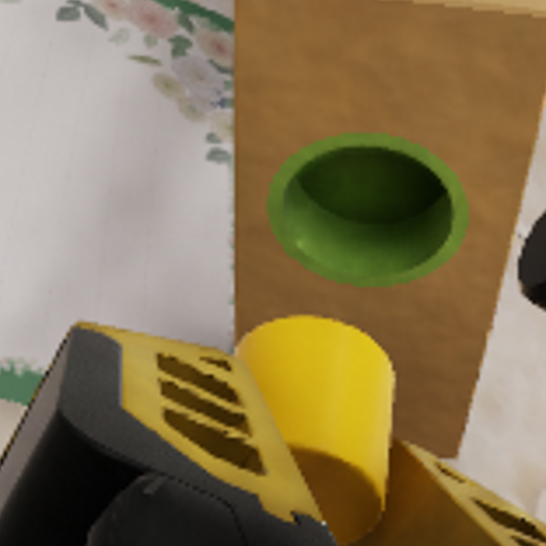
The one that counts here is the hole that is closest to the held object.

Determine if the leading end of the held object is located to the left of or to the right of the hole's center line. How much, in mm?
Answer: left, 6 mm

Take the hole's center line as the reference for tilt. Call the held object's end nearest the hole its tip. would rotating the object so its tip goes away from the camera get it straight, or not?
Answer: no

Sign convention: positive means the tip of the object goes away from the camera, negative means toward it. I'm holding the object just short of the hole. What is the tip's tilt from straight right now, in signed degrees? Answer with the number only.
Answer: 4

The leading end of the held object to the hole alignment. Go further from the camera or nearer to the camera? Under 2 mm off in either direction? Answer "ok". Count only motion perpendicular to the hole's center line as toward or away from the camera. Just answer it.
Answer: nearer

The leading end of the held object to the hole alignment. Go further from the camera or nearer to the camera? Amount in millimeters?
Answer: nearer, 3 mm

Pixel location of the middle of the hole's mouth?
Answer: (367, 214)

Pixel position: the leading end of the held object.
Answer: (312, 375)

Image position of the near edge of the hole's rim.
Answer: (376, 146)

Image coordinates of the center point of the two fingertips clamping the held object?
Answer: (295, 428)

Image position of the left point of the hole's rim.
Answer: (282, 204)

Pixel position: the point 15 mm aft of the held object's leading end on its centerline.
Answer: (301, 450)

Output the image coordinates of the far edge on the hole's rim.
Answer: (359, 275)

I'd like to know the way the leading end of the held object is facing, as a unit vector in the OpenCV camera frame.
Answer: [0.10, -0.64, 0.77]

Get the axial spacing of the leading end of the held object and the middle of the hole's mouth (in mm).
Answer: 36 mm

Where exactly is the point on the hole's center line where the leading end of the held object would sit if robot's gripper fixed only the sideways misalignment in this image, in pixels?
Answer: (351, 367)

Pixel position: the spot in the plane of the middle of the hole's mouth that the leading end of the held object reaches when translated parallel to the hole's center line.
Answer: (333, 223)
